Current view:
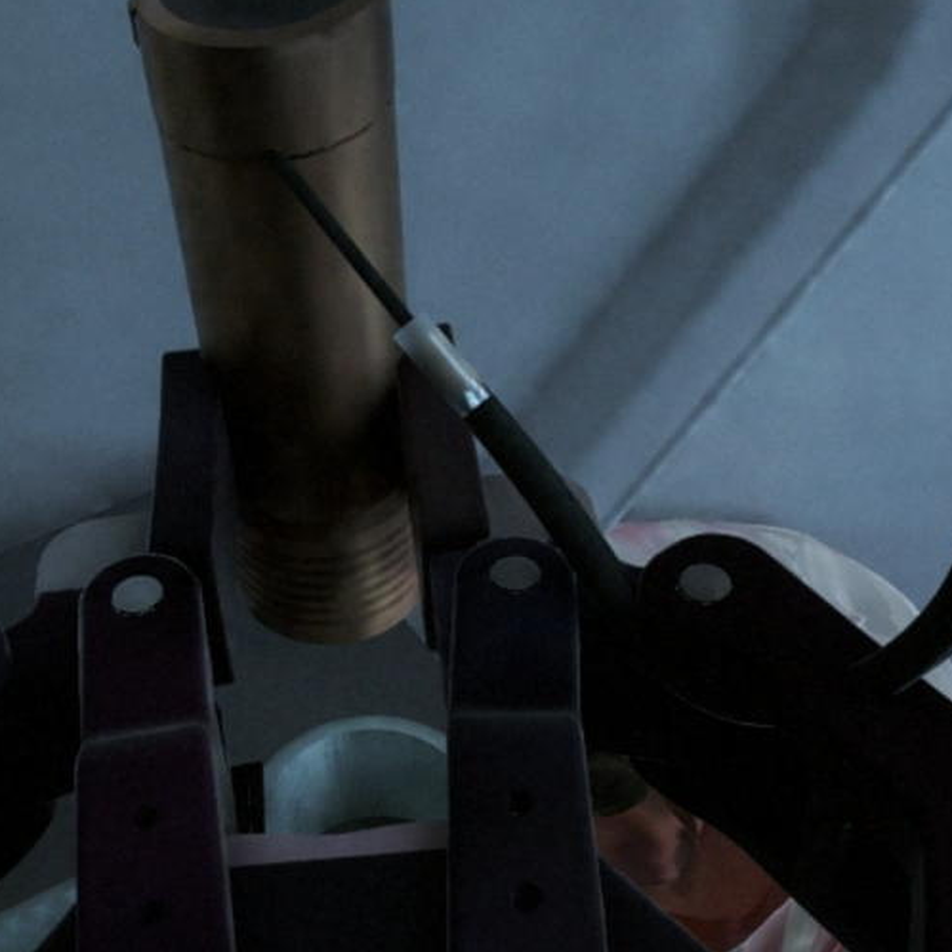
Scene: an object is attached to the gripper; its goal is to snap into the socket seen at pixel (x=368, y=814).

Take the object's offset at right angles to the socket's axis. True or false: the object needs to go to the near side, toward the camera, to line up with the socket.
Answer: True

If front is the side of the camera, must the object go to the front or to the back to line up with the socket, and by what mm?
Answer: To the front, 18.6 mm.

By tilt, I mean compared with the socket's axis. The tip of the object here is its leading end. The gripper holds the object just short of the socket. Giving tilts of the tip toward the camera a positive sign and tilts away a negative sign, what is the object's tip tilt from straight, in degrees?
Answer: -5.0°

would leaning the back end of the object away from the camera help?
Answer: yes
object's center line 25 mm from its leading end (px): (317, 447)
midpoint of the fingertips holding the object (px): (310, 400)
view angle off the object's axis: 40.1°
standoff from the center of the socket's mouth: 32.5 mm
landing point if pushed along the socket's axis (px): (351, 716)
